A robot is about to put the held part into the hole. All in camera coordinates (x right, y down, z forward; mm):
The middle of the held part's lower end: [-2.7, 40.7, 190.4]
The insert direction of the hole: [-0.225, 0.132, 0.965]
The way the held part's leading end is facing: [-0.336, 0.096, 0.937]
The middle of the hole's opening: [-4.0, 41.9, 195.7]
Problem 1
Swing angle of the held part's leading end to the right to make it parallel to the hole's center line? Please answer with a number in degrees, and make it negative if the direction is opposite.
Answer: +7
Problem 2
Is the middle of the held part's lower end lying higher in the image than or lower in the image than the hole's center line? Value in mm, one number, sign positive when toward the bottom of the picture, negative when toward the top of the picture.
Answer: 0
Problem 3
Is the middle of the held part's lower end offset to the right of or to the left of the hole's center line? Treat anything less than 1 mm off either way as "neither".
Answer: neither
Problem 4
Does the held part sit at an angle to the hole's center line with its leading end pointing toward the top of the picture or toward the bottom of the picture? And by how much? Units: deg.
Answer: up, 2 degrees
